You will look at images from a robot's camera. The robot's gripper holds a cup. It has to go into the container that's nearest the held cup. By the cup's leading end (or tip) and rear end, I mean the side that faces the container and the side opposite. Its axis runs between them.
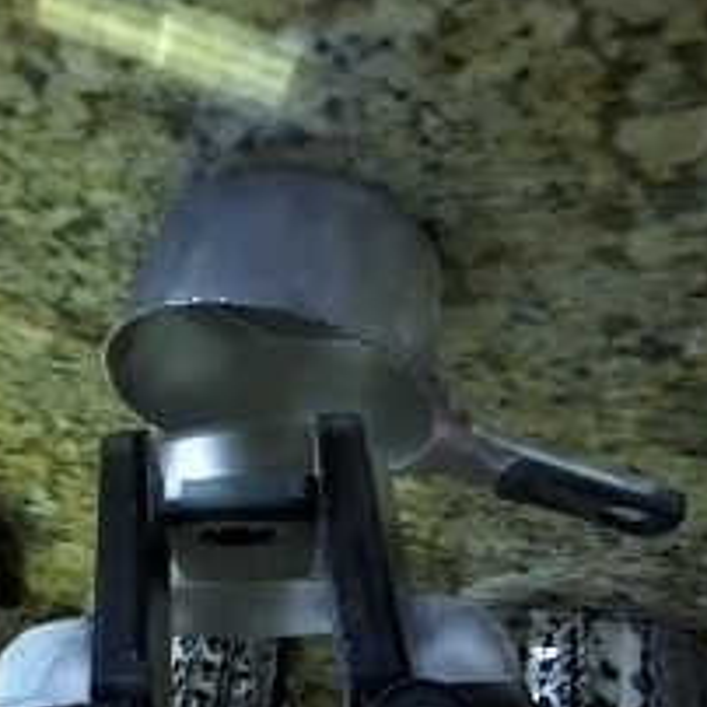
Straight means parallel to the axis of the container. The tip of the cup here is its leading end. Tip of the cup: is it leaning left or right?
Left.
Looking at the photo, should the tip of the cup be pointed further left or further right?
It should be pointed further right.
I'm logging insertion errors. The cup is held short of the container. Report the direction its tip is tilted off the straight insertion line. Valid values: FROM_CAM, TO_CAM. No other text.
TO_CAM
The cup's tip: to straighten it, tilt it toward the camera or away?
Away, by 5°.
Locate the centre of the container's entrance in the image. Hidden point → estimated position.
(264, 401)
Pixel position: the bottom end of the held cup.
(251, 465)
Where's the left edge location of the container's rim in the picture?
(106, 361)
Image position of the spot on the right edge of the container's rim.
(429, 443)
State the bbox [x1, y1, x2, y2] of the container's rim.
[107, 304, 433, 477]
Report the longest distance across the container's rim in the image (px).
333 px
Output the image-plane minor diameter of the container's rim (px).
158 px
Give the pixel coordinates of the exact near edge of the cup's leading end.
(267, 417)
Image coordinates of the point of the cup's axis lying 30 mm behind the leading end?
(258, 592)
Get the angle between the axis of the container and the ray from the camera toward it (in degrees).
62°
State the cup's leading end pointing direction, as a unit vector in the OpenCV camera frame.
[-0.02, -0.88, 0.48]
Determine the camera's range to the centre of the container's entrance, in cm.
23.8 cm
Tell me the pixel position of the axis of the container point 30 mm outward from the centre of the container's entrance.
(238, 511)
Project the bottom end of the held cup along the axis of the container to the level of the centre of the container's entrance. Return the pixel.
(267, 400)
